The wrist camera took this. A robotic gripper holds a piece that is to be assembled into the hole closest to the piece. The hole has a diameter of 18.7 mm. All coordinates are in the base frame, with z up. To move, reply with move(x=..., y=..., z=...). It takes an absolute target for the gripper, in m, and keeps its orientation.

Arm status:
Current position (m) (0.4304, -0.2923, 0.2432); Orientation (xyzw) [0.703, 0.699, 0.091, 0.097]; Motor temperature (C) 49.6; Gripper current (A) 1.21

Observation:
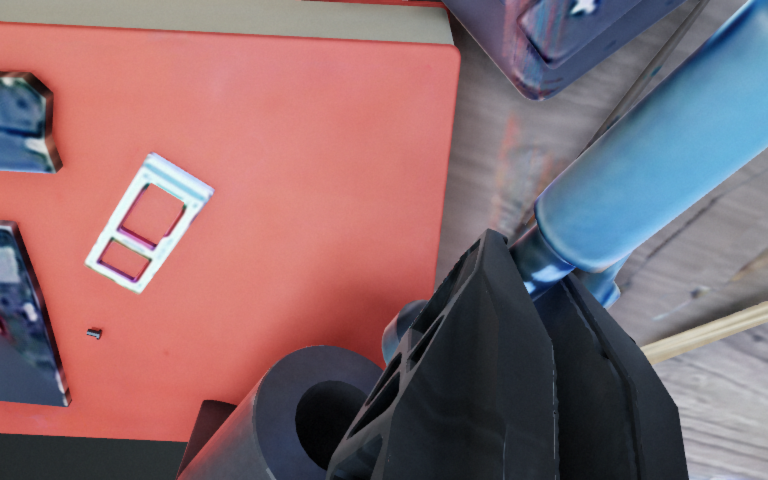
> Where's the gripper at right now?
(0.4304, -0.2923, 0.2432)

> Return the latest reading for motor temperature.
49.6 C
